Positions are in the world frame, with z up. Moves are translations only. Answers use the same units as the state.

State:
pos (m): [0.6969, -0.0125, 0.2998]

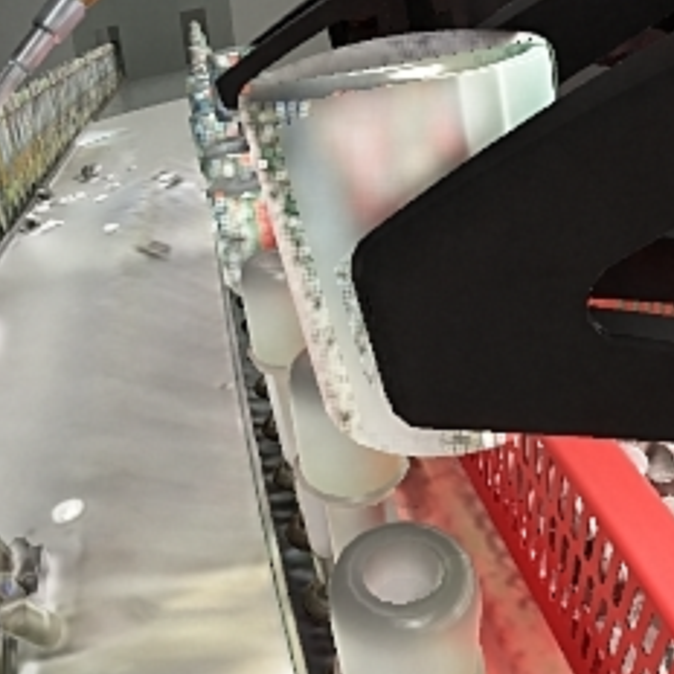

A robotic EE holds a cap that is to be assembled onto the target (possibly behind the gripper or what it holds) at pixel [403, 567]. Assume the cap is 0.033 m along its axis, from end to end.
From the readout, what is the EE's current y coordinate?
-0.0125 m
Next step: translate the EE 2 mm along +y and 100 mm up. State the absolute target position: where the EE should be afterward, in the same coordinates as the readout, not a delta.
[0.6969, -0.0105, 0.3998]
